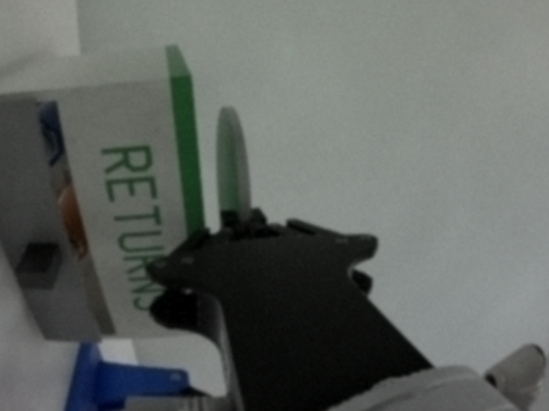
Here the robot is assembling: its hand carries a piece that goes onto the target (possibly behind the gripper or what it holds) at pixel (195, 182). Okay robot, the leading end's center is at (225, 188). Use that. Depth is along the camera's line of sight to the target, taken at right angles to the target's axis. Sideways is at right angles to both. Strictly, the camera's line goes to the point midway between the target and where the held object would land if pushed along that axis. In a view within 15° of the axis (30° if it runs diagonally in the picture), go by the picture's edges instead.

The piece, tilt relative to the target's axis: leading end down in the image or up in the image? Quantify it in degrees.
up, 4 degrees
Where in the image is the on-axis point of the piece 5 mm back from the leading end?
(233, 187)
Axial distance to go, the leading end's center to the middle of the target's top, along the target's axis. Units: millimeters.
17.8 mm
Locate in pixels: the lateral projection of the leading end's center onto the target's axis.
(221, 178)
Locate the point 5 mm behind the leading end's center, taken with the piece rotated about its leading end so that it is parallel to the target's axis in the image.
(233, 186)
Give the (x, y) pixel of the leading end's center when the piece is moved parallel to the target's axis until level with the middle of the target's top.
(197, 191)
